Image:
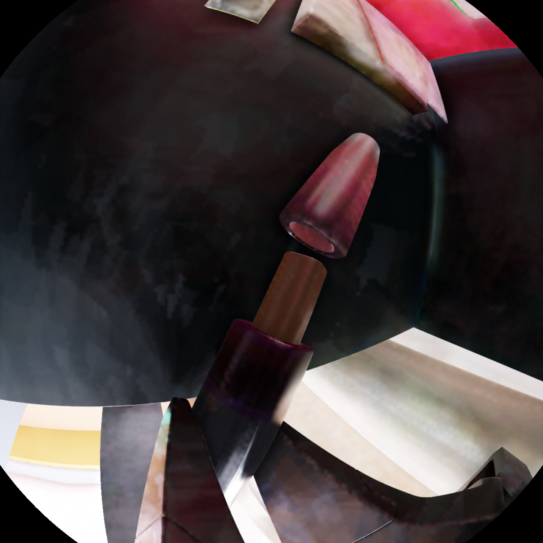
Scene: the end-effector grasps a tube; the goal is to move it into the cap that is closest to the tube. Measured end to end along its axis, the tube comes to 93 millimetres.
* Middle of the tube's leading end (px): (307, 261)
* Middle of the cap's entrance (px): (311, 238)
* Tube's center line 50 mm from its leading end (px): (229, 435)
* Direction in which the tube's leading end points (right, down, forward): [0.39, -0.91, 0.13]
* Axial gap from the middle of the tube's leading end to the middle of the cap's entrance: 5 mm
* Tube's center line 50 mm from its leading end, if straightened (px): (205, 420)
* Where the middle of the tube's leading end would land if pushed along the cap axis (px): (317, 243)
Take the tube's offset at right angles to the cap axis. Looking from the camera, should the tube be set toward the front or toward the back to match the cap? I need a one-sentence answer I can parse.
It should be set toward the front.
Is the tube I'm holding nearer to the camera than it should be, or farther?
It's farther than it should be.
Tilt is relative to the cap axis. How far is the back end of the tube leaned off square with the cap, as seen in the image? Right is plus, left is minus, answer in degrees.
9°
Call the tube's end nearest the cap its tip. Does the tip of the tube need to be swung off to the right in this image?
Yes.
